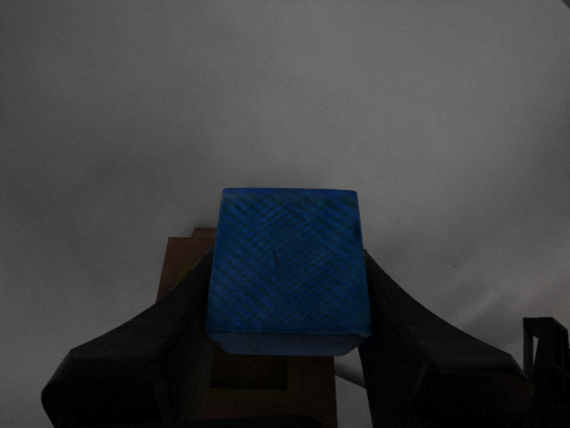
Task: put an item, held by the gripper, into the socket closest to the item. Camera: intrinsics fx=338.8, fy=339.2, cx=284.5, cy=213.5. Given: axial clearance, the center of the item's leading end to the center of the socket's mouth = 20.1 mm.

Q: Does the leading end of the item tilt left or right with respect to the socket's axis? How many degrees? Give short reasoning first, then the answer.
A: Leading end at (286, 295)
30 mm back along its center line: (287, 272)
If it were straight, that would be at (289, 273)
The difference has a component of 1.7 px left
At about 2.66 px/mm, that's 1.7 / 2.66 = 0.6 mm
Its tail end leans asin(0.6 / 30) = 1° that way, so its leading end points right
=> 1 degree right

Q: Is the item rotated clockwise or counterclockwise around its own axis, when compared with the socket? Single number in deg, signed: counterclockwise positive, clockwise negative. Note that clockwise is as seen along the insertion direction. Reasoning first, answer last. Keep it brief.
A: Across its leading end, its midline runs from (232, 294) to (341, 296)
Matched to the socket, that would run from (232, 294) to (341, 296)
So it's rolled about 0°
=> 0

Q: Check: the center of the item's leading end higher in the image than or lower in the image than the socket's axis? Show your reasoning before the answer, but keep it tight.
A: Leading end at (286, 295), socket at (234, 326)
Gap along the axis ≈ 20.1 mm
Pushed straight in, it lands at (285, 306)
Its miss has a component of 19.9 px up in the image
Scale that way ≈ 2.06 px/mm
Offset = 19.9 / 2.06 = 9.7 mm
=> higher

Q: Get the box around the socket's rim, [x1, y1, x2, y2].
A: [170, 271, 289, 389]

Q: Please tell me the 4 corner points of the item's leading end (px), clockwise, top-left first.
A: (237, 243), (337, 245), (345, 356), (226, 354)

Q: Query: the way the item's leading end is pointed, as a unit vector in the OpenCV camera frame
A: [-0.01, 0.49, 0.87]

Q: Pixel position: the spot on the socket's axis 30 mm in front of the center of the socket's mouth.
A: (227, 311)

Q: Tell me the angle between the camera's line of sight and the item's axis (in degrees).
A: 16
